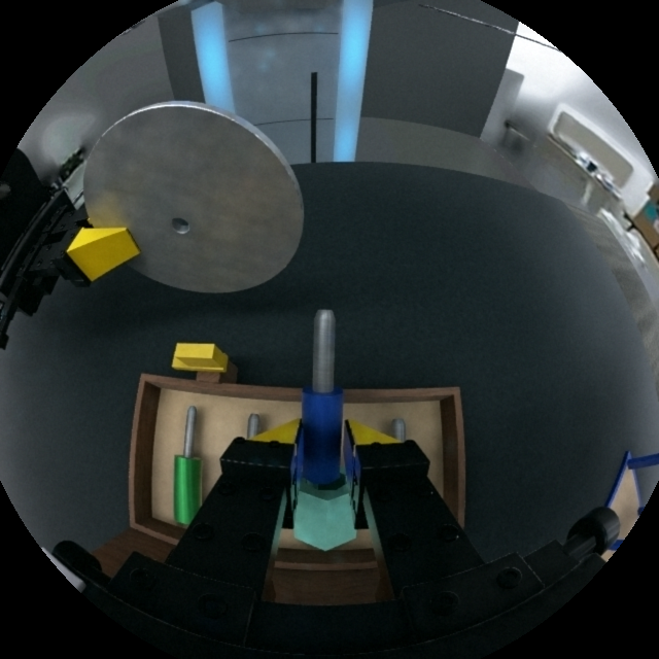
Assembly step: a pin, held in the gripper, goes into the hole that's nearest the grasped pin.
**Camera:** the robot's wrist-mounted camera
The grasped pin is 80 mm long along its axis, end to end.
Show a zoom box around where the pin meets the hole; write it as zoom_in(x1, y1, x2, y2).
zoom_in(250, 340, 440, 530)
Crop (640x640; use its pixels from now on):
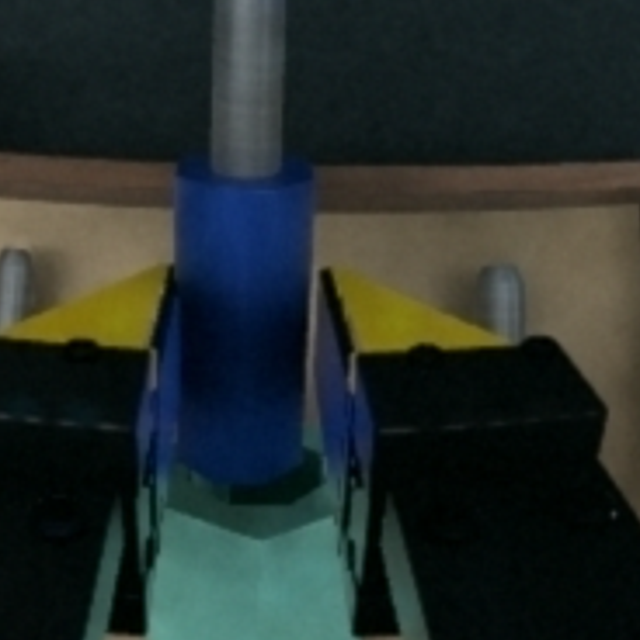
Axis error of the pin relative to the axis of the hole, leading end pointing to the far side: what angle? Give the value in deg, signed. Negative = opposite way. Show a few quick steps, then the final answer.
If it were straight, the pin would be seen about 58° from end-on
It's seen about 55° from end-on
Its rear end leans 58 - 55 = 3° to the near side, so its leading end points to the far side
Final answer: 3
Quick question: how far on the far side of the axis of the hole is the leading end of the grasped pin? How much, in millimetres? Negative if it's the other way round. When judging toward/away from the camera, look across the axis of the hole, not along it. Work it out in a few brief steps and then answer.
Leading end at [238, 450], hole at [257, 468]
Gap along the axis ≈ 3.0 mm
Pushed straight in, it lands at [238, 465]
Its miss has a component of 2.1 px to the far side
Scale that way ≈ 3.49 px/mm
Offset = 2.1 / 3.49 = 0.6 mm
Final answer: 0.6
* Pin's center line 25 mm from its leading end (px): [242, 304]
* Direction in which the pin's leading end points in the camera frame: [-0.03, 1.00, 0.04]
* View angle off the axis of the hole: 56°
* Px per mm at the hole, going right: 6.8
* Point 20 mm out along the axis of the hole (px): [260, 353]
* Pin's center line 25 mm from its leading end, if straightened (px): [242, 301]
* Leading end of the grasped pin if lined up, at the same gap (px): [257, 452]
